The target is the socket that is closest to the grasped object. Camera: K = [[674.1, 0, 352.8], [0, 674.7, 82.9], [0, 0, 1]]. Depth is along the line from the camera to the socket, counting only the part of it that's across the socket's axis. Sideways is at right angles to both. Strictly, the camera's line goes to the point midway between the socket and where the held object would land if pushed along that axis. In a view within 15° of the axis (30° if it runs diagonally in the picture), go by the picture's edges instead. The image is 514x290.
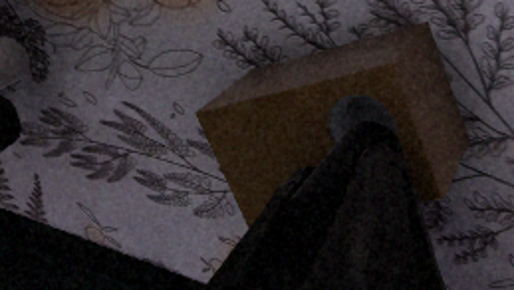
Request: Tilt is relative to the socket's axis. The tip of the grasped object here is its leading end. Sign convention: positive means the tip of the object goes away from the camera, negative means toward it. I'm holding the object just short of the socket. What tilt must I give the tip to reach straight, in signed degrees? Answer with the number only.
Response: -6
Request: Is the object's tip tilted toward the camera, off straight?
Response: No.
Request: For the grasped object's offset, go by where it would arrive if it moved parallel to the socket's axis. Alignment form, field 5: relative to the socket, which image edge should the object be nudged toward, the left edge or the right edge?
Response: Left edge
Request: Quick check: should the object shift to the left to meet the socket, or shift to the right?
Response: It should shift to the left.
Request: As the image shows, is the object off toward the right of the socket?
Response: Yes
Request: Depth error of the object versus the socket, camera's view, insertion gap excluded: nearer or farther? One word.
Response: farther
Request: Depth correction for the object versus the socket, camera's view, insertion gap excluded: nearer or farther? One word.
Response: nearer
